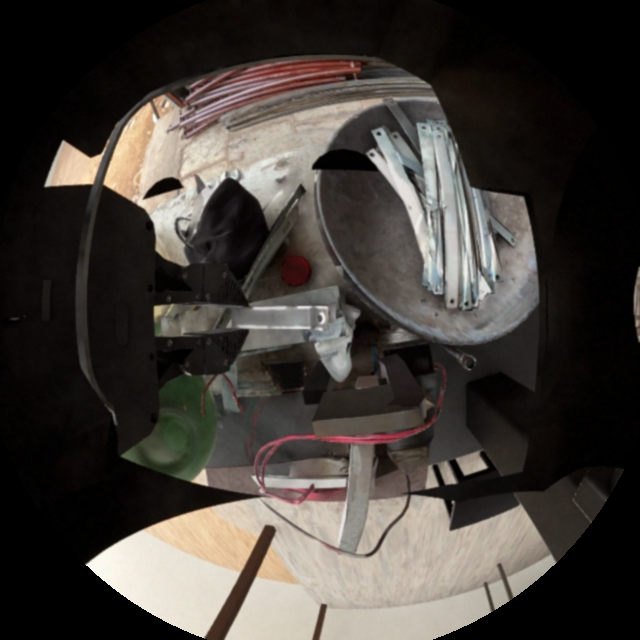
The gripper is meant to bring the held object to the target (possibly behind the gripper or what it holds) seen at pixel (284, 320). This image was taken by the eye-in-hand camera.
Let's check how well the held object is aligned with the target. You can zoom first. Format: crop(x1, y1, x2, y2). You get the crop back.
crop(170, 200, 420, 450)
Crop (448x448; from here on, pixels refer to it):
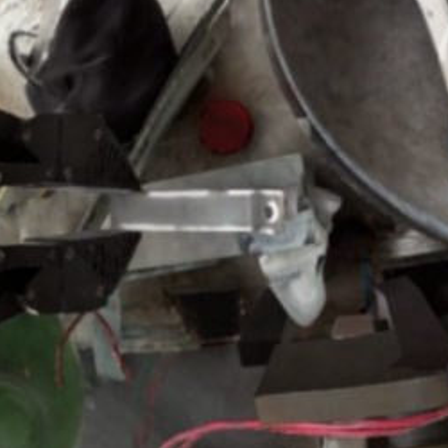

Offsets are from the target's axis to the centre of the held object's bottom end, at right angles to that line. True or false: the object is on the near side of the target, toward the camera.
True

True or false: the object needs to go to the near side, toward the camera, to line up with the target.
False

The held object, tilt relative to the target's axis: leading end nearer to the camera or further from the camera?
further

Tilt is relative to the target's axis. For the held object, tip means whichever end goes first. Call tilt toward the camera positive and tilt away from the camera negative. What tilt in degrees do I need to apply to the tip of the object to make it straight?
+8°

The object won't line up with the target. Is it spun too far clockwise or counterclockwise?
It's spun 9° too far clockwise.

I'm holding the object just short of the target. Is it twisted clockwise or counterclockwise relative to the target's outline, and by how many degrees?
Clockwise, 9 degrees.
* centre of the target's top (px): (205, 216)
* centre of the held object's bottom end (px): (216, 203)
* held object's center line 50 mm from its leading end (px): (200, 210)
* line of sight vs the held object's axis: 9°
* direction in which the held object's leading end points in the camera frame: [0.03, -0.09, 1.00]

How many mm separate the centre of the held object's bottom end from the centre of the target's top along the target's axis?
Unclear from this far: about 1 to 28 mm. A closer look would settle it.
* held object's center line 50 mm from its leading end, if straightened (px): (185, 209)
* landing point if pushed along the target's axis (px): (221, 202)
